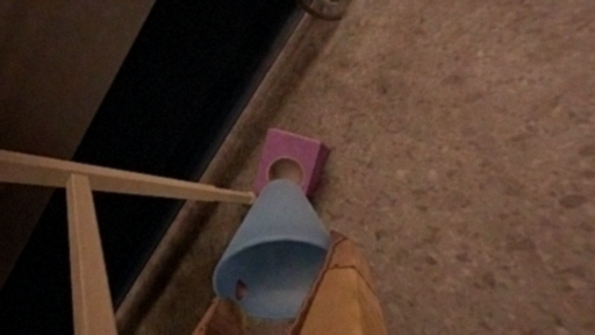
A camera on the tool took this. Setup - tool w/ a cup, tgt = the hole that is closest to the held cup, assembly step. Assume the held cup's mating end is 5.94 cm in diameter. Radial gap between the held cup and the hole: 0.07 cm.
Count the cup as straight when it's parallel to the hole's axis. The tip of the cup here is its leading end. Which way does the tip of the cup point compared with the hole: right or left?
Left
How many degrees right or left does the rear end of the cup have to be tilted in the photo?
7.6° left.
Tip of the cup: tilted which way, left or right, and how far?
7.6° to the left
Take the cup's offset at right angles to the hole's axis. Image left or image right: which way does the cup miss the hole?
Image right
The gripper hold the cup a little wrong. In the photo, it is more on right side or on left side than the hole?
Right side
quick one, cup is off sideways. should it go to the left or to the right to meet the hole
to the left
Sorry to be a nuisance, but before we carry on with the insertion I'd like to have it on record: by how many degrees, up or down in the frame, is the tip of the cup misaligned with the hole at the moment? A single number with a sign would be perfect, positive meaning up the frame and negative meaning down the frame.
+17.3°
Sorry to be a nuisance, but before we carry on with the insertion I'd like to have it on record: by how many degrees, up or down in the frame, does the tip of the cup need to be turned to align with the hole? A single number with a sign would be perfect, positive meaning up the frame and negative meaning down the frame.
-17.3°
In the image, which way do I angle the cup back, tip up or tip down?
Tip down
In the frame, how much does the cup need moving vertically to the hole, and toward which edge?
14.7 mm, toward the bottom edge
